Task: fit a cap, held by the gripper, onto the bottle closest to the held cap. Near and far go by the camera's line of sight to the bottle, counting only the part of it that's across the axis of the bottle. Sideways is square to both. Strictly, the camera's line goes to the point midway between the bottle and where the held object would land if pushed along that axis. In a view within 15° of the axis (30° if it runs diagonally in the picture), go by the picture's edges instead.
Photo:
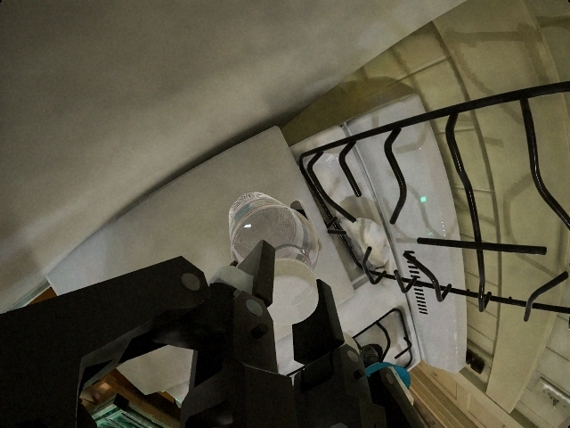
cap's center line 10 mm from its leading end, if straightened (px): (289, 295)
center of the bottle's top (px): (287, 268)
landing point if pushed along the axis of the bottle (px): (271, 261)
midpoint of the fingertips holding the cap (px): (284, 275)
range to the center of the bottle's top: 14.2 cm

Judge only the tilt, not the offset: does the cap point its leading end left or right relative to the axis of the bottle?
right

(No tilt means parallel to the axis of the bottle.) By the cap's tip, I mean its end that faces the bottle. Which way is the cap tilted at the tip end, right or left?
Right
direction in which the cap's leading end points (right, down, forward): [-0.01, -0.32, 0.95]
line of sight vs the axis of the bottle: 26°

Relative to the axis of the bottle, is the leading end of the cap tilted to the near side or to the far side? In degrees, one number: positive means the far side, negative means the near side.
-3

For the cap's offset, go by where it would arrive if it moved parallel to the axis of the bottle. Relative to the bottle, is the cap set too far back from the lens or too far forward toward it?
Too far forward toward the lens, 8.3 mm.

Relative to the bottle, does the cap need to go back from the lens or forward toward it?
Back from the lens, 8.3 mm.
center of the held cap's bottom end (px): (284, 285)
